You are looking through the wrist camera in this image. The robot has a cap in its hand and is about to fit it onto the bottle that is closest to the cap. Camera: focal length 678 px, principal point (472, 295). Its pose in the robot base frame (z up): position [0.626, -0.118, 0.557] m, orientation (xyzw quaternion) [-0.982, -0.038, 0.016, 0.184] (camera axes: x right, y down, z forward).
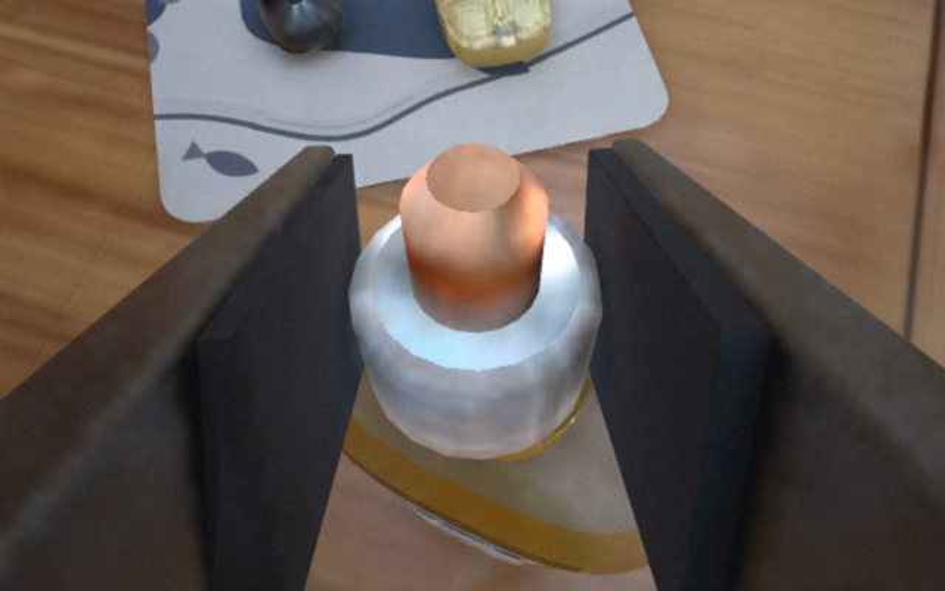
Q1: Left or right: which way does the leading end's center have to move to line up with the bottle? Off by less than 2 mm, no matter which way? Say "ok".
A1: Right
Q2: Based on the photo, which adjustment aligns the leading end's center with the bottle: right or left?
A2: Right
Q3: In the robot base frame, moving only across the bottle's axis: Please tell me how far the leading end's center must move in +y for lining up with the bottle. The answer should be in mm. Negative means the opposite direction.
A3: +0.4
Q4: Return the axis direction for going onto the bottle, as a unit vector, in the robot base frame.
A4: [0.00, 0.00, -1.00]
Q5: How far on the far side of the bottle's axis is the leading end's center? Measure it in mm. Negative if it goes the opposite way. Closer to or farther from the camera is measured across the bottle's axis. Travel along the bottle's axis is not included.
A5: -0.3
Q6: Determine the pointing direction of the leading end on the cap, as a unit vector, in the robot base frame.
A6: [0.02, -0.22, -0.98]
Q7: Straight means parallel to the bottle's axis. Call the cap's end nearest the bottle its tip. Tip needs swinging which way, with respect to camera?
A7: Away from the camera.
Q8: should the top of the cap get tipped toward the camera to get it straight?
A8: yes
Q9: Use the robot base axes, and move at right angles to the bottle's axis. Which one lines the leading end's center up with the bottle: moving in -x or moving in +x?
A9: +x
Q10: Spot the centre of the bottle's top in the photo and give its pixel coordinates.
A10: (508, 361)
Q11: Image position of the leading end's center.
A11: (477, 354)
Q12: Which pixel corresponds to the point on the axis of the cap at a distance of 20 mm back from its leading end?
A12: (475, 272)
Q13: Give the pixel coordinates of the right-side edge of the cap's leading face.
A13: (587, 358)
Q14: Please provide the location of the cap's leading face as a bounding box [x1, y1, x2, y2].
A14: [369, 267, 586, 459]
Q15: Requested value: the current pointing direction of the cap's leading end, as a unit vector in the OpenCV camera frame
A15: [0.02, 0.56, 0.83]
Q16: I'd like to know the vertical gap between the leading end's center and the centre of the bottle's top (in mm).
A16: 3.8
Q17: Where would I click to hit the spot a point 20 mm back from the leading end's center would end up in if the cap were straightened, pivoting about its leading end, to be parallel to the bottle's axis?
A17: (475, 305)
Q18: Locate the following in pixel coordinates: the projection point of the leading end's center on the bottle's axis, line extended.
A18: (509, 354)
